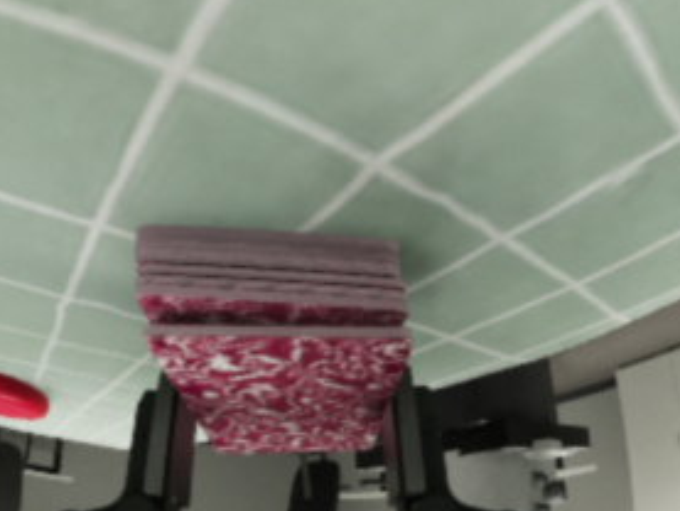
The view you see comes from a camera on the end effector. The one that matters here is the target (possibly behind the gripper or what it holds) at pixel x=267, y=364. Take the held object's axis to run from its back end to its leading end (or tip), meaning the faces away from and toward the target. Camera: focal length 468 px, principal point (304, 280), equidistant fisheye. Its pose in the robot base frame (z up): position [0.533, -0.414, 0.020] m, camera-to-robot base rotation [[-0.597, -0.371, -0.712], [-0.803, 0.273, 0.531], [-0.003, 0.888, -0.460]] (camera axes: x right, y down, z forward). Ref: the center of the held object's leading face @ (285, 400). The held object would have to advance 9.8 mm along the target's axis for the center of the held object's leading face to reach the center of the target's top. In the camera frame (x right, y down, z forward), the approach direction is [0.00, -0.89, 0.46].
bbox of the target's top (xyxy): [129, 291, 415, 400]
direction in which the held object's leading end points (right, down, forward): [0.00, -0.81, 0.59]
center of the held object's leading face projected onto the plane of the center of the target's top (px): (286, 368)
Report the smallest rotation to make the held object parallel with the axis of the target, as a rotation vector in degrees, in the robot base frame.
[-6, -7, 0]
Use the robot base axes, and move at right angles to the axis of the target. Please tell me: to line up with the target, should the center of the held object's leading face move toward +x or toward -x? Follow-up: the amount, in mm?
6.1 mm +x
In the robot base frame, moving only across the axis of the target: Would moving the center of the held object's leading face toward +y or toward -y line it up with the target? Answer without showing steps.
+y
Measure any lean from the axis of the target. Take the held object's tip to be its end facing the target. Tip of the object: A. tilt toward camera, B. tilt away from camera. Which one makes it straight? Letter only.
A
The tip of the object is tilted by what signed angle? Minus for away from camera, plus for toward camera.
-9°
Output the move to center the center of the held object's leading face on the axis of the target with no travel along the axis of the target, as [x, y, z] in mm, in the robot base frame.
[6.1, 1.9, 0.0]
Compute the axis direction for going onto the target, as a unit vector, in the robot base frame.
[0.00, 0.00, -1.00]
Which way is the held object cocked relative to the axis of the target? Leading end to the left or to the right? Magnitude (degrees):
0°
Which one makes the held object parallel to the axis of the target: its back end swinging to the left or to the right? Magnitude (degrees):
0°
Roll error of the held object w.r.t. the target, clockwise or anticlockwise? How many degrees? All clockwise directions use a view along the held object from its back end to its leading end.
7° anticlockwise
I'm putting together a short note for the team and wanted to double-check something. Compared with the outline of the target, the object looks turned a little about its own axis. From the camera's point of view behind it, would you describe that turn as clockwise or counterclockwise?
Counterclockwise
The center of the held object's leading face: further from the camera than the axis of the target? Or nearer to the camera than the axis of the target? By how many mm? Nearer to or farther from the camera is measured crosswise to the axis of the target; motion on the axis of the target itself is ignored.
Can't tell exactly from this view: probably between 1.0 mm nearer and 10.0 mm further. A closer look or another angle would help.
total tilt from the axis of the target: 9°
